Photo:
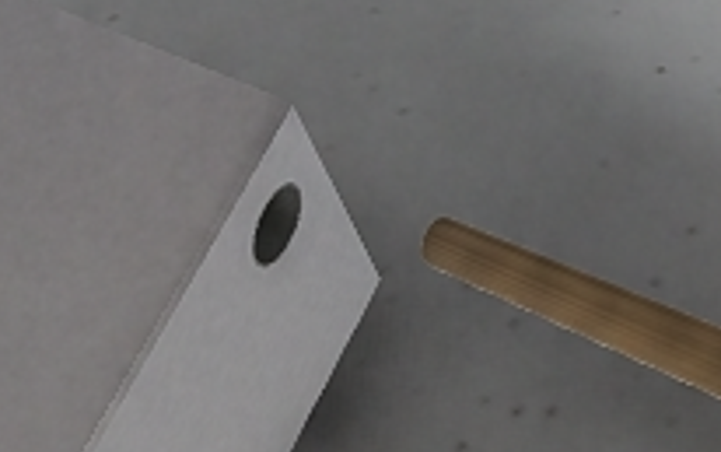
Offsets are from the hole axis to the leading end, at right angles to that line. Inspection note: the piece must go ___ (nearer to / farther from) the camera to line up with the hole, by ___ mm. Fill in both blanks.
Nearer to, 4.4 mm
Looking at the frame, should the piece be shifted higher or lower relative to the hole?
Lower
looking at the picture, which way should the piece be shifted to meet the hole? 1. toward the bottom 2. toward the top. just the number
1
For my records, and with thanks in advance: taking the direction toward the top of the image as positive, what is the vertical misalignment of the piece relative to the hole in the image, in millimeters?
+3.8 mm
